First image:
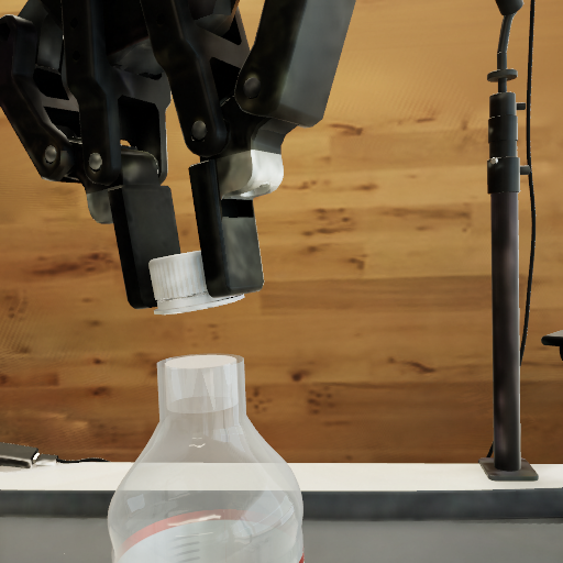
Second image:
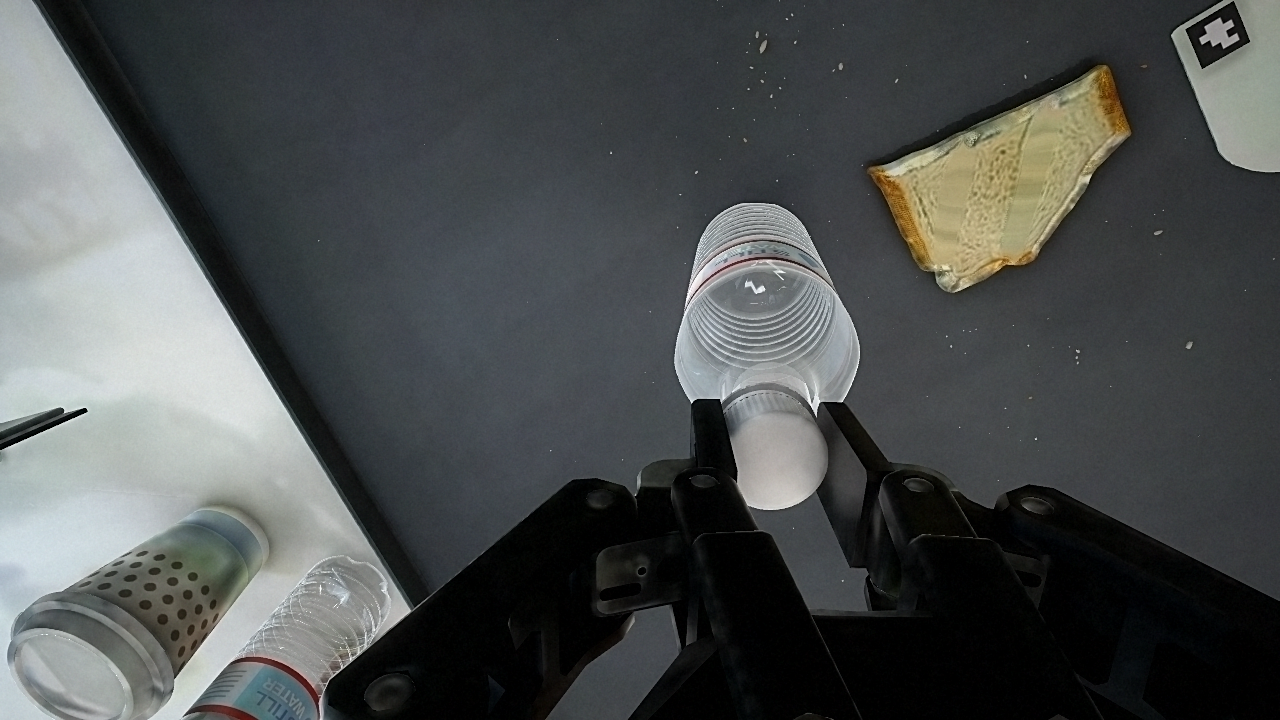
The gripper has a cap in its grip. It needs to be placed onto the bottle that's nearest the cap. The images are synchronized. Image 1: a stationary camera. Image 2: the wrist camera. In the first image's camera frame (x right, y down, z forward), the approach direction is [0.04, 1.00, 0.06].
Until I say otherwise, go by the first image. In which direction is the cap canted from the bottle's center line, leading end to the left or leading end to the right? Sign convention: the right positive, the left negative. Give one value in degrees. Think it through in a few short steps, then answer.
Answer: Leading end at (200, 306)
10 mm back along its center line: (194, 274)
If it were straight, that would be at (198, 273)
The difference has a component of 4.6 px to the left
At about 3.36 px/mm, that's 4.6 / 3.36 = 1.4 mm
Its rear end leans asin(1.4 / 10) = 8° that way, so its leading end points to the right
So: 8
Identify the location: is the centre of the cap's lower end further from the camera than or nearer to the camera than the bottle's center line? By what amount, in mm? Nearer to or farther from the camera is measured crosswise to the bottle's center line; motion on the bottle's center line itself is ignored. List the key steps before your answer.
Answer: The first image: leading end at (200, 306), bottle at (200, 361)
The second image: leading end at (762, 433), bottle at (772, 417)
Let g be the gap along the axis, d the offset away from the first image's camera, and s the offset to the right in the first image
s ≈ 0.5 mm
In the first image it looks 16.2 mm out along the axis: 0.98 g + 0.18 d = 16.2
In the second image it looks 3.6 mm out along the axis: 0.45 g + 0.8 d + 0.39 s = 3.6
Solving: g = 17.6 mm, d = -5.6 mm
So: Nearer, 5.6 mm
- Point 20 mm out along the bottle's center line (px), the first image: (197, 297)
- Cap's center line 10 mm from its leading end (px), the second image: (769, 450)
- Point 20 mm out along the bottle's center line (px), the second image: (776, 453)
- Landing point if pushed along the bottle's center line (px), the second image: (759, 403)
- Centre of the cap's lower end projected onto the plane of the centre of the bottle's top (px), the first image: (202, 364)
